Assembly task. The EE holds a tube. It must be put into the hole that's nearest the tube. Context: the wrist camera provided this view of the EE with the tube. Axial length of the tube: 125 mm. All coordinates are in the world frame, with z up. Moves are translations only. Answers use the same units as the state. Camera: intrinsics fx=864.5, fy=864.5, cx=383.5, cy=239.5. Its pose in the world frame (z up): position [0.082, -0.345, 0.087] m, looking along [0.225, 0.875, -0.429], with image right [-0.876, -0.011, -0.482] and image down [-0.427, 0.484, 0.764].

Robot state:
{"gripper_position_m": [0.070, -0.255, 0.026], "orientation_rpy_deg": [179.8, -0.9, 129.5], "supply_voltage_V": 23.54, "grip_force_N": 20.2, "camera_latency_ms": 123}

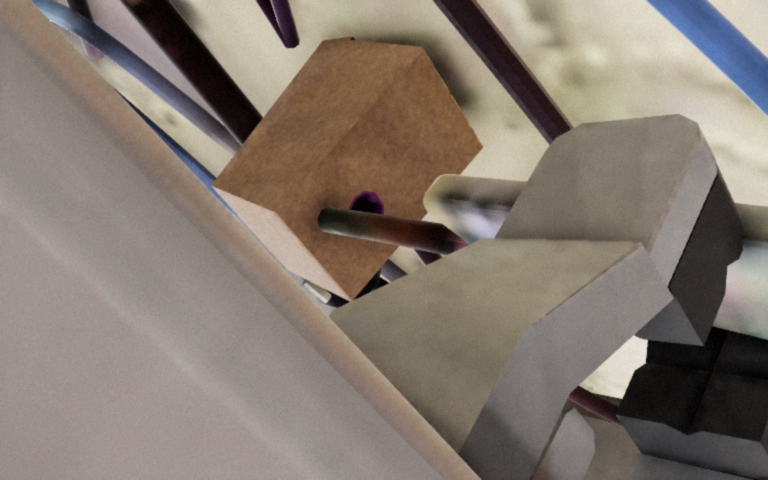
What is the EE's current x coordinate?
0.070 m

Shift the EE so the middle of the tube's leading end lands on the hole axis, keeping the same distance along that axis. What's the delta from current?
[-0.005, 0.004, -0.007]

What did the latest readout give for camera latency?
123 ms
